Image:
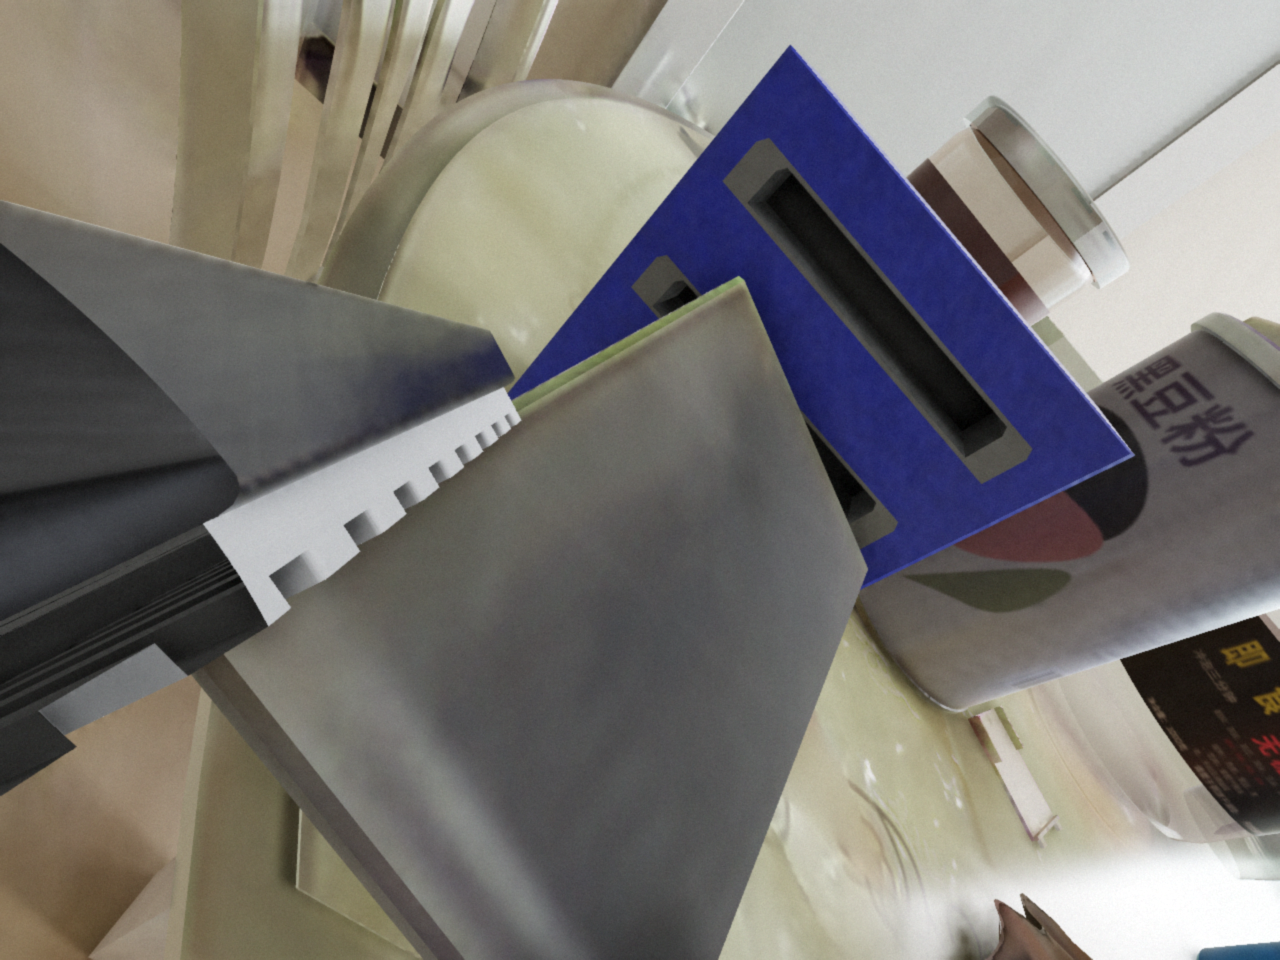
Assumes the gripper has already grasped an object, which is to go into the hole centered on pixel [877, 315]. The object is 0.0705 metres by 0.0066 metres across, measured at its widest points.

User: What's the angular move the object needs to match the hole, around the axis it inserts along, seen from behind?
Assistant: 18 degrees counterclockwise

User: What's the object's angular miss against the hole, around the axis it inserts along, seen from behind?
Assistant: 18 degrees clockwise

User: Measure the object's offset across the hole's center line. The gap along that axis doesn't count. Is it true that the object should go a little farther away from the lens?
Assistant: No

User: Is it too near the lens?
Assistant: No

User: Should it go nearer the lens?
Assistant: Yes

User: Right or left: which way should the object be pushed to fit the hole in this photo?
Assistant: It should be pushed to the right.

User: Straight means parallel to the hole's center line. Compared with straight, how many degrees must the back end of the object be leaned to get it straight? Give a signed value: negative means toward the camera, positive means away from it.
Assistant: -7°

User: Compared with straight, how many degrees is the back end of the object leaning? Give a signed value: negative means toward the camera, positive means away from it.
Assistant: +7°

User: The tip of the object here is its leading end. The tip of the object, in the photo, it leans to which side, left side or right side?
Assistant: right
